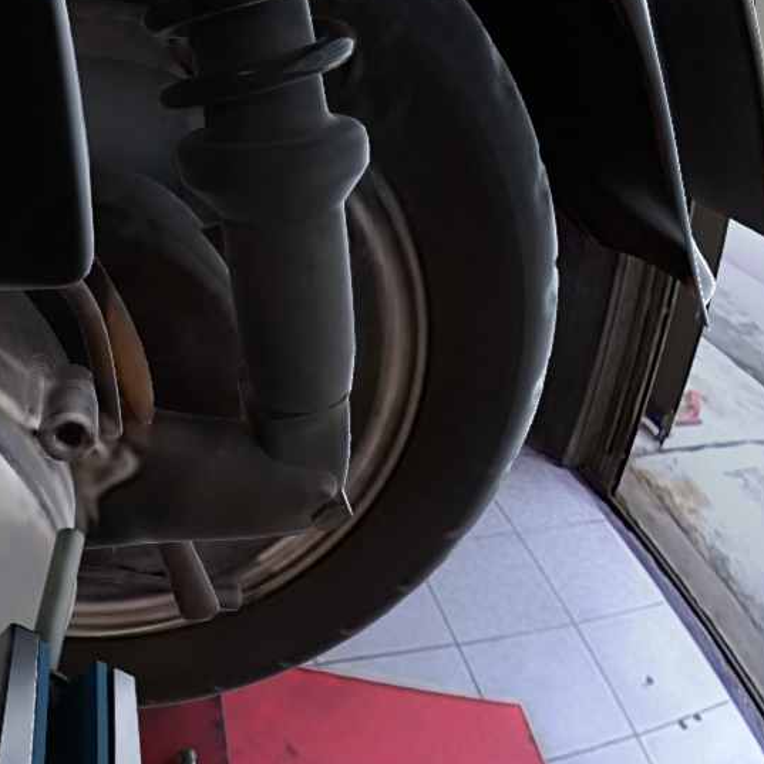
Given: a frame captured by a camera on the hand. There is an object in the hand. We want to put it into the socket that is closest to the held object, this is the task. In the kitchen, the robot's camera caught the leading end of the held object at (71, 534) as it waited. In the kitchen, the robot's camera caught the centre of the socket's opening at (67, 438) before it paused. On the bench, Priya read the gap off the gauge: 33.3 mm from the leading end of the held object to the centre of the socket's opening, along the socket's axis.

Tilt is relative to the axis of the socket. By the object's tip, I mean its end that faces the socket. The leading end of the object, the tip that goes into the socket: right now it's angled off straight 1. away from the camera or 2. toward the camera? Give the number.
2

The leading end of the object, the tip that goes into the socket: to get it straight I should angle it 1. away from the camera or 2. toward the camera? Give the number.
1

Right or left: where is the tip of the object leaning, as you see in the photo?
right

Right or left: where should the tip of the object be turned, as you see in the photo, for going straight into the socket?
left

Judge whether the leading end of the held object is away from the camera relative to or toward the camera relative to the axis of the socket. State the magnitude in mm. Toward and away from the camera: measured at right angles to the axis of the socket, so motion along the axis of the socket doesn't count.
away, 2.5 mm

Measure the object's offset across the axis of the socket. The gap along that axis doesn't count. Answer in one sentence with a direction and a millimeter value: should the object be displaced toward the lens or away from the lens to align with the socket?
It should be displaced 2.5 mm toward the lens.

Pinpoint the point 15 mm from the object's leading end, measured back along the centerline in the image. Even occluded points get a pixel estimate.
(57, 594)

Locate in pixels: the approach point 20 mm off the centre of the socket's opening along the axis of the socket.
(64, 487)

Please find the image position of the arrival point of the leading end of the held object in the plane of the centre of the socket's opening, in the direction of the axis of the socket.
(75, 447)

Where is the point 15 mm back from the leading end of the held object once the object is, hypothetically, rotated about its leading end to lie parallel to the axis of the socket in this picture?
(68, 584)

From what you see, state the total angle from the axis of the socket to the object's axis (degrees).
15°
